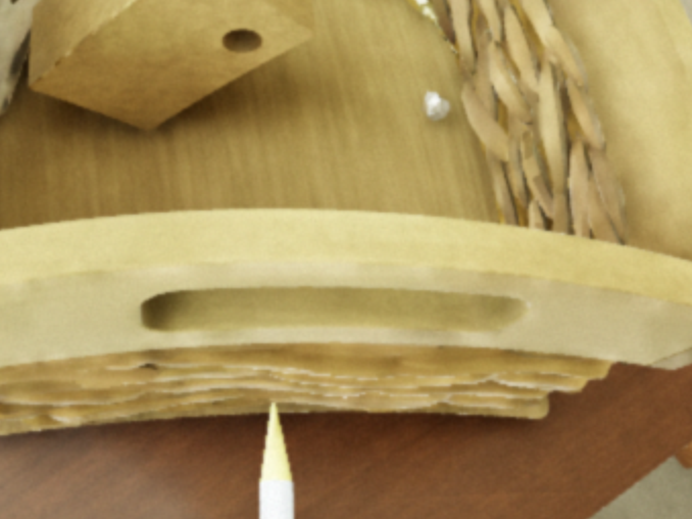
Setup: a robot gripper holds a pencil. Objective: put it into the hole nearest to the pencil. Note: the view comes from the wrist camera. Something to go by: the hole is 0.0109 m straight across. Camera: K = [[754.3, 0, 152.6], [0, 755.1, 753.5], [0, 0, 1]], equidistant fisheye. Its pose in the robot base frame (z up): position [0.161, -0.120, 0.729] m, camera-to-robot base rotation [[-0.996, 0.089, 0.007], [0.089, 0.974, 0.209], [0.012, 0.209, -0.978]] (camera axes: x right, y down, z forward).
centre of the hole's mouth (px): [242, 41]
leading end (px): [273, 403]
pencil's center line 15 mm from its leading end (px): [275, 465]
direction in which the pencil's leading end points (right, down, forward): [-0.02, -0.98, -0.20]
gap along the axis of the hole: 11.07 cm
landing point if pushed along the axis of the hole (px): [249, 41]
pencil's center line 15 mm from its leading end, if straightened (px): [275, 465]

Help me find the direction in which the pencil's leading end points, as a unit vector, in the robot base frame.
[-0.07, -1.00, -0.01]

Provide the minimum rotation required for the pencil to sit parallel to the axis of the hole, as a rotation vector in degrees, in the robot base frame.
[0, 0, 0]

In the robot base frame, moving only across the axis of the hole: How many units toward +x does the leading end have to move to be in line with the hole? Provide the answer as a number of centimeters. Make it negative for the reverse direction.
0.19

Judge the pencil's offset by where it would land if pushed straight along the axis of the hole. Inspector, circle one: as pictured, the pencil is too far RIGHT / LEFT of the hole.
Right

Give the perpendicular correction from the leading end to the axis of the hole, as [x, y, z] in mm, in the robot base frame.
[1.9, -0.1, 0.1]
